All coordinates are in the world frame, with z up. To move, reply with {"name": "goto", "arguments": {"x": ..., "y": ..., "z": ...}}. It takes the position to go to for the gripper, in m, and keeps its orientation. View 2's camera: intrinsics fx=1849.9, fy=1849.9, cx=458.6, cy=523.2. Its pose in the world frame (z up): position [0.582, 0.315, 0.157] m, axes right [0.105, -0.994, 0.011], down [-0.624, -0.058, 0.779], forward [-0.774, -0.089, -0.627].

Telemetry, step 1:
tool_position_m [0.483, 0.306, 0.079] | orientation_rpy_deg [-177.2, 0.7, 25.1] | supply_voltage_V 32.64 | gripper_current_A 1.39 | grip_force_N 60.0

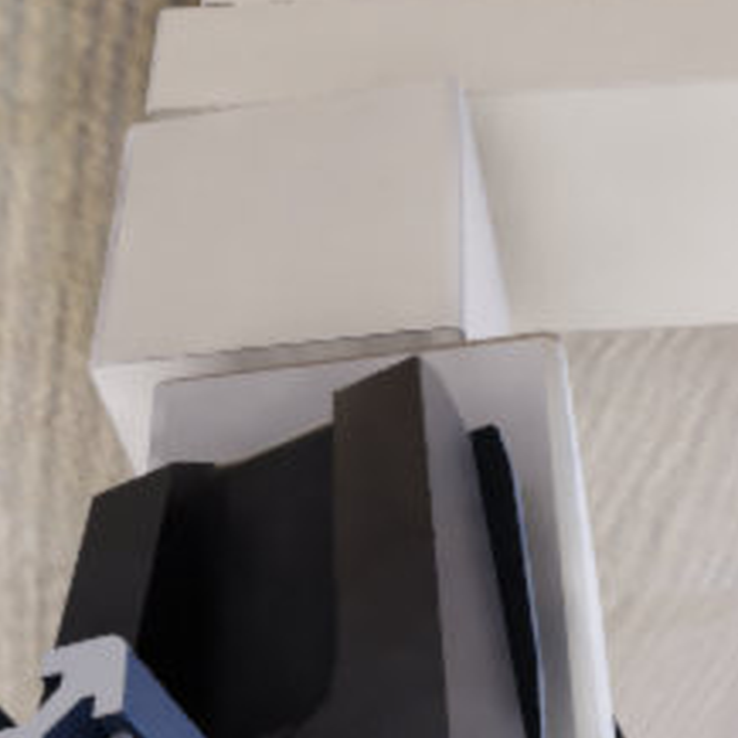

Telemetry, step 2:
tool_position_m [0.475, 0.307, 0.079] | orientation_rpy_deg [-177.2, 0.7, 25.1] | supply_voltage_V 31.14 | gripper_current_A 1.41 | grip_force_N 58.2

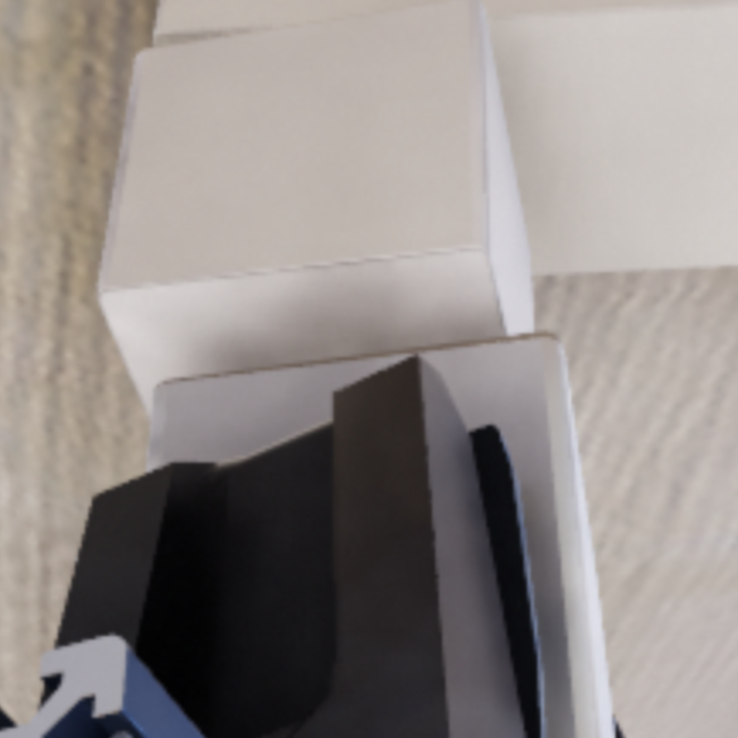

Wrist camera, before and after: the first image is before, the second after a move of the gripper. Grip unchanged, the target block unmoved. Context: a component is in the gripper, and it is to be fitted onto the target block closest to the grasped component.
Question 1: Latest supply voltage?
31.14 V
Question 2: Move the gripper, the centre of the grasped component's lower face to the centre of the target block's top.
{"name": "goto", "arguments": {"x": 0.478, "y": 0.311, "z": 0.074}}
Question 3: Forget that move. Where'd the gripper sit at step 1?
[0.483, 0.306, 0.079]
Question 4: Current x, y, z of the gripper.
[0.475, 0.307, 0.079]
